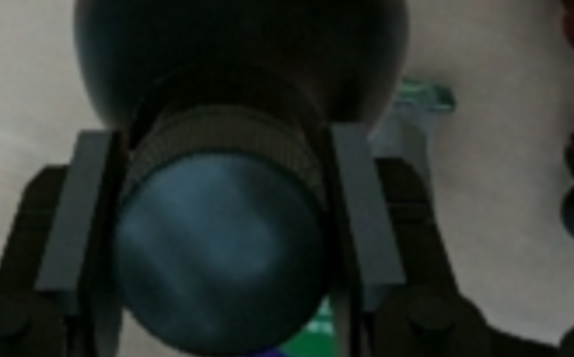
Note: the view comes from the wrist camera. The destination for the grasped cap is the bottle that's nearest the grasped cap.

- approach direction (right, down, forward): [0.09, -0.42, 0.90]
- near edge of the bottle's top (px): (236,62)
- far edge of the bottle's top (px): (220,225)

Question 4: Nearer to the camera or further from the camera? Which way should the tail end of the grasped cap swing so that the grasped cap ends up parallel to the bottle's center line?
further

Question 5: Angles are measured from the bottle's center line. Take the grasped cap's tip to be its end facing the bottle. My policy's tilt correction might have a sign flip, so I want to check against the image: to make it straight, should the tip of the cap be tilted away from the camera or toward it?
The tip should be tilted toward the camera.
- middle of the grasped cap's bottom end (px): (223,204)

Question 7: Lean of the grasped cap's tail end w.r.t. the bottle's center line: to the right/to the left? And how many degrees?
1° right
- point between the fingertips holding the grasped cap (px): (223,202)
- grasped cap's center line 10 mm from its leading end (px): (222,234)
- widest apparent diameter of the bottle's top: 200 px
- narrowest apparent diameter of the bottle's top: 162 px
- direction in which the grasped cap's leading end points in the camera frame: [0.05, -0.15, 0.99]
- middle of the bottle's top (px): (228,147)
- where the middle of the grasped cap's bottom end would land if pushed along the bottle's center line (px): (228,148)
